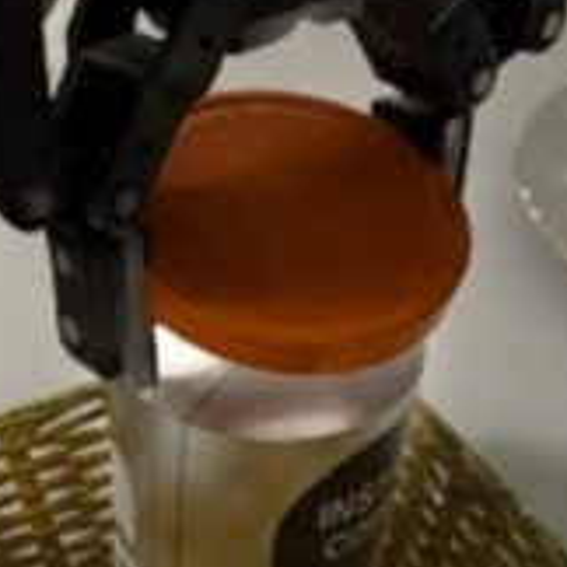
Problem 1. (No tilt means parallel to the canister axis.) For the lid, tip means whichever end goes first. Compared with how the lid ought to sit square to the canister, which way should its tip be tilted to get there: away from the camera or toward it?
Toward it
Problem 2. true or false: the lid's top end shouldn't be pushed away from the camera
false
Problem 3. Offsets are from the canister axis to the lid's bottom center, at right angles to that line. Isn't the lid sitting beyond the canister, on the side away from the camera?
No
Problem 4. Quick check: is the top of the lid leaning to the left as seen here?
No.
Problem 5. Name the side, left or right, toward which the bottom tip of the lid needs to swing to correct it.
right
